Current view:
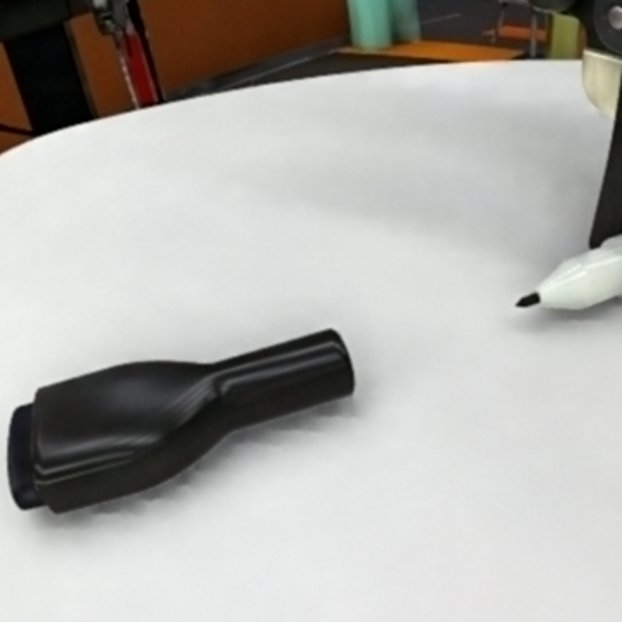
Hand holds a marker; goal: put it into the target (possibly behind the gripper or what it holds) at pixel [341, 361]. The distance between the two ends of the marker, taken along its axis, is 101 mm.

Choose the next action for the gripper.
It's lined up and straight, so slide it straight in.
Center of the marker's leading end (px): (513, 306)
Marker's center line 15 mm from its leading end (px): (578, 282)
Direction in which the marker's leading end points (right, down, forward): [-0.96, 0.29, -0.03]
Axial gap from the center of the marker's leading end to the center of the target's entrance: 30.4 mm
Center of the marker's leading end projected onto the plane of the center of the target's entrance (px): (342, 362)
